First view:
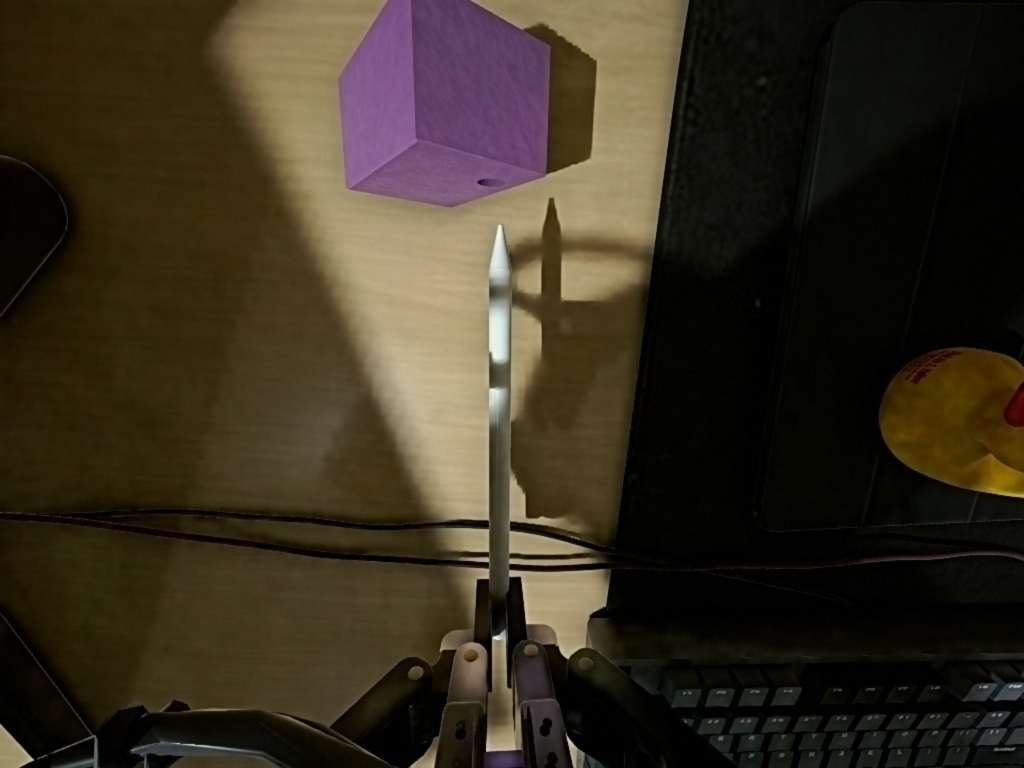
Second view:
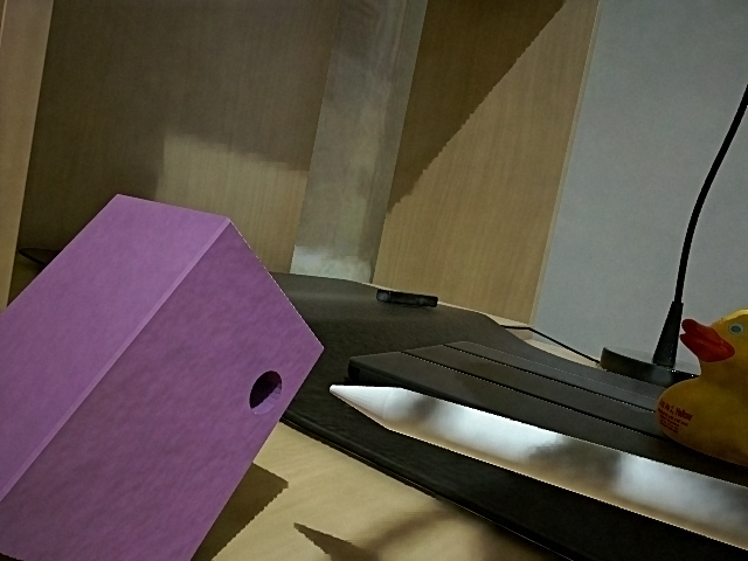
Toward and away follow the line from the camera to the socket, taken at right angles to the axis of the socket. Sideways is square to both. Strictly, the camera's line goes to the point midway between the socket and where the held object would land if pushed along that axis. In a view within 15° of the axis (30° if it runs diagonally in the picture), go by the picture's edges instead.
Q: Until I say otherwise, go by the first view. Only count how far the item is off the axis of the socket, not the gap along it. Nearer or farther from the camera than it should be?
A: nearer
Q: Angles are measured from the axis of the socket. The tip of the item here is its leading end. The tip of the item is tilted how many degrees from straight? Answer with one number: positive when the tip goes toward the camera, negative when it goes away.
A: -4°
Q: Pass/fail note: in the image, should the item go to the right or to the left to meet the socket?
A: To the left
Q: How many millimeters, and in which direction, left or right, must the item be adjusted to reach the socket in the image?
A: 3.6 mm, left
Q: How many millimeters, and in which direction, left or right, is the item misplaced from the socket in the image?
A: 3.6 mm, right
